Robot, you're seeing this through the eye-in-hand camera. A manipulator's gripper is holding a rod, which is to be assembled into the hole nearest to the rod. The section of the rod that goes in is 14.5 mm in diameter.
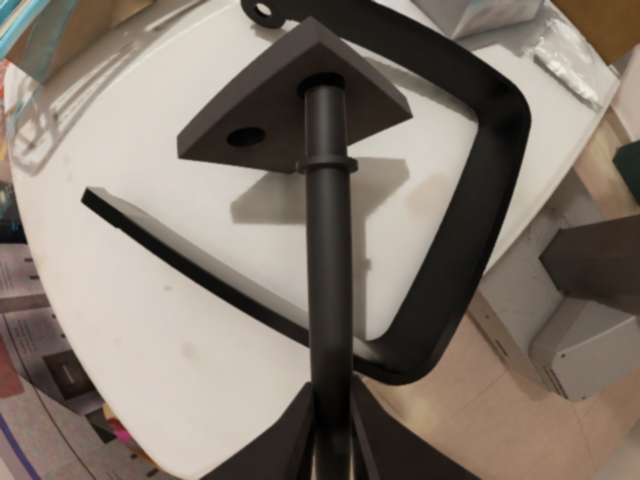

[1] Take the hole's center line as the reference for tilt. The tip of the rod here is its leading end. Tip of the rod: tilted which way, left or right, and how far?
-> 11.3° to the right
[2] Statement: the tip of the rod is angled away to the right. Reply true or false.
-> true
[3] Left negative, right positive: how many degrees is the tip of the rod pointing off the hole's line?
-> 11.3°
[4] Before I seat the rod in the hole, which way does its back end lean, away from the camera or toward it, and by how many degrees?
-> Away from the camera, by 4.5 degrees.
